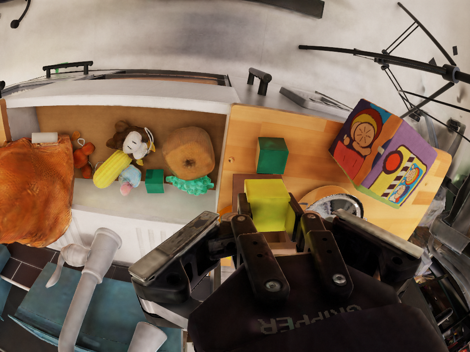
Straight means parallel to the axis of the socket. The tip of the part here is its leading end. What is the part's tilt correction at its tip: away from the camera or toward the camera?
The tip needs 4° away from the camera.

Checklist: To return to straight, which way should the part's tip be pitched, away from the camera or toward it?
The tip should be pitched 4° away from the camera.

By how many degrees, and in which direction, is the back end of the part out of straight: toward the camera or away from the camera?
4°, away from the camera
